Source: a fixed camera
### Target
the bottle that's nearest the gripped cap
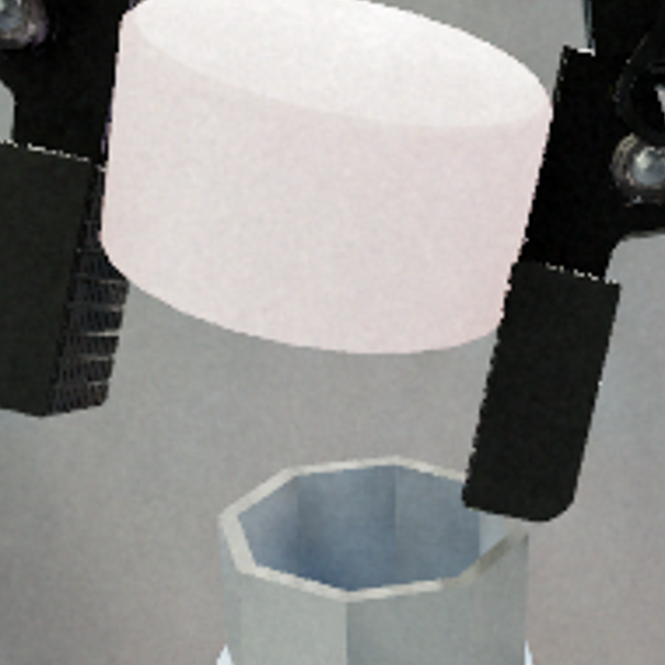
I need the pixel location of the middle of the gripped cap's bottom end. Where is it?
[312, 260]

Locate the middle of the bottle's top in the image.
[374, 523]

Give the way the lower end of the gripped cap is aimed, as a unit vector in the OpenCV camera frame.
[-0.24, 0.85, 0.47]

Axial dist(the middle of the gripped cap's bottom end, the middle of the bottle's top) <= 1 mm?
no

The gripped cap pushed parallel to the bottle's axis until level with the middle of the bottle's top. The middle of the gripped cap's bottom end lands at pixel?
[322, 525]

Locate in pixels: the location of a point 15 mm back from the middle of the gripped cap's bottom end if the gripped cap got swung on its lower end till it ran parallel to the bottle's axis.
[305, 57]

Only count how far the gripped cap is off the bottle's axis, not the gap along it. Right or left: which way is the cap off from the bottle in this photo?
It's off to the left.

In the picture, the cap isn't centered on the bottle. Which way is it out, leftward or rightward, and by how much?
Leftward, 4.0 mm

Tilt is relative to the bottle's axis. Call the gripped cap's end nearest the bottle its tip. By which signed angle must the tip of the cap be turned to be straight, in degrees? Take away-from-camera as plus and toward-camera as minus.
-2.4°

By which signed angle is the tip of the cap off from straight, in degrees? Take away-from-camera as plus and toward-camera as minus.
+2.4°

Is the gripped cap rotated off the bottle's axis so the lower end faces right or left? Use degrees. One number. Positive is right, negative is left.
-10.0

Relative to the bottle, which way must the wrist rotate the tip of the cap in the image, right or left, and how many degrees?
Right, 10.0 degrees
